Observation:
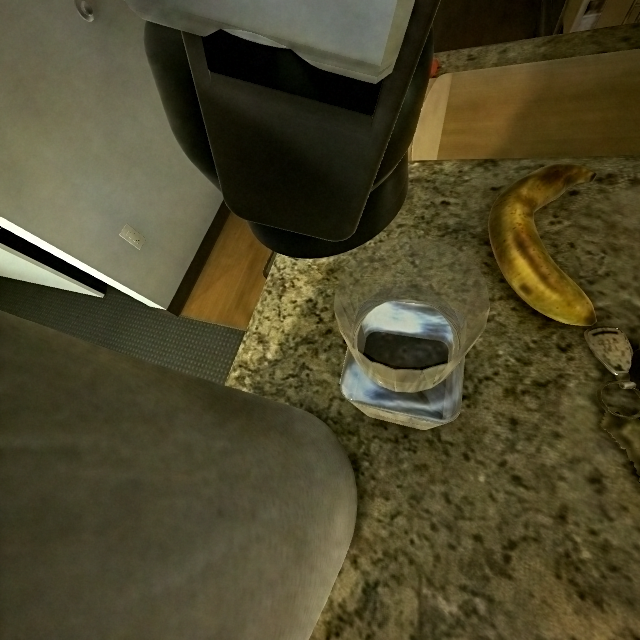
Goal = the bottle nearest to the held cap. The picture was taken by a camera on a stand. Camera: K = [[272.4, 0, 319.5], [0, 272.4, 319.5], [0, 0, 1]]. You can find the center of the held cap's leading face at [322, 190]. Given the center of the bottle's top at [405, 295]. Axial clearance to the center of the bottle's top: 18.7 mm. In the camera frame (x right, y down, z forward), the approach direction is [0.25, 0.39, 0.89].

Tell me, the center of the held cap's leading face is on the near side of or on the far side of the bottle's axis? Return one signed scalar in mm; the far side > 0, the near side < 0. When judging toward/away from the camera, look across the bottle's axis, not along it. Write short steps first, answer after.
Bottom at [322, 190], bottle at [405, 295]
Gap along the axis ≈ 18.7 mm
Pushed straight on, it lands at [335, 233]
Its miss has a component of 74.1 px to the far side
Scale that way ≈ 2.57 px/mm
Offset = 74.1 / 2.57 = 28.8 mm
Answer: 28.8
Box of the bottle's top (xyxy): [335, 236, 488, 367]
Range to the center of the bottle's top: 8.4 cm
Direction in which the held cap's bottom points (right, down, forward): [0.23, 0.38, 0.90]
